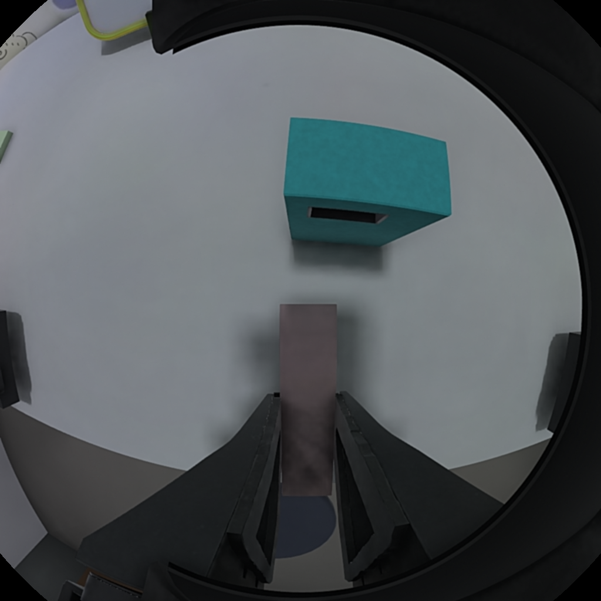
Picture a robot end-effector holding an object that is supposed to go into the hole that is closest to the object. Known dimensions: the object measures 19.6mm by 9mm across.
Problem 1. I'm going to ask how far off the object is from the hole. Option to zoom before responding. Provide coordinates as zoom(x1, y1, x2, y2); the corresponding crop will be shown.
zoom(150, 120, 520, 490)
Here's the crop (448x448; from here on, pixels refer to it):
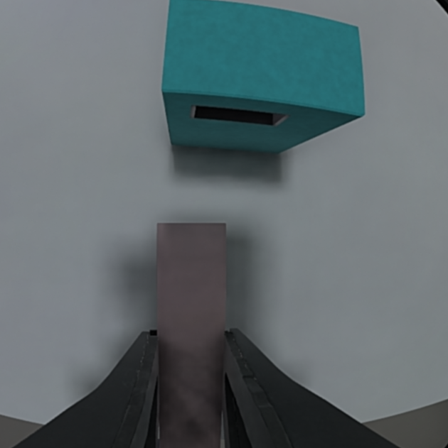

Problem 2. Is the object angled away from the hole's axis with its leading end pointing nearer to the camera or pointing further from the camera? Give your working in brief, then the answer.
If it were straight, the object would be seen about 94° from end-on
It's seen about 87° from end-on
Its back end leans 94 - 87 = 7° nearer to the camera, so its leading end points further from the camera
Answer: Further

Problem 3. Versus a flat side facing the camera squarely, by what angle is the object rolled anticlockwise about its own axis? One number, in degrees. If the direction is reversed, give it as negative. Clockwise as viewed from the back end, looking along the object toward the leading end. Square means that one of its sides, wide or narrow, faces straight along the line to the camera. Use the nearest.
-1

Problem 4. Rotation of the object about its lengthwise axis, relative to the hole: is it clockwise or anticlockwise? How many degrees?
Anticlockwise, 1°

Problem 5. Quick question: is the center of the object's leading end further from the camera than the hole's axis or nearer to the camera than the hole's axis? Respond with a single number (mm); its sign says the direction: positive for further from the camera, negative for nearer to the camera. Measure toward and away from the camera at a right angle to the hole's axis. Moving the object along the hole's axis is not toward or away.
10.5

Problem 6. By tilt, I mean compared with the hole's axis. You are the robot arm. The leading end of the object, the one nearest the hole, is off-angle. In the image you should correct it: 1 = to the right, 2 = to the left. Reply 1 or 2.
1

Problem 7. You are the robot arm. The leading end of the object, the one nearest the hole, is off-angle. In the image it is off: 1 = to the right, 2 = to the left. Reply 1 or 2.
2

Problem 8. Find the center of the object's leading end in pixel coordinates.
[191, 223]

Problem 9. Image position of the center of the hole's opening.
[237, 115]

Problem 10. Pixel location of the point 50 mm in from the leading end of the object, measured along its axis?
[190, 383]

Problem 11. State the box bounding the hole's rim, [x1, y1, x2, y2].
[193, 105, 286, 125]

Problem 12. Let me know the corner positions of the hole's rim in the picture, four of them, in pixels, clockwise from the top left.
[195, 105], [286, 115], [273, 125], [193, 117]

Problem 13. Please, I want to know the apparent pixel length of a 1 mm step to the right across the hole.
3.7

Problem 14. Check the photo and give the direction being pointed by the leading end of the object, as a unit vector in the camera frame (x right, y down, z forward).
[0.00, -1.00, 0.07]

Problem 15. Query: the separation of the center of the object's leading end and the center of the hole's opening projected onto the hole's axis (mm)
30.4 mm

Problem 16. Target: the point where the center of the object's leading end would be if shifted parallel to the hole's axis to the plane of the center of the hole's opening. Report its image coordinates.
[197, 122]

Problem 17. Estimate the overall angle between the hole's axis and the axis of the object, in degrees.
8°
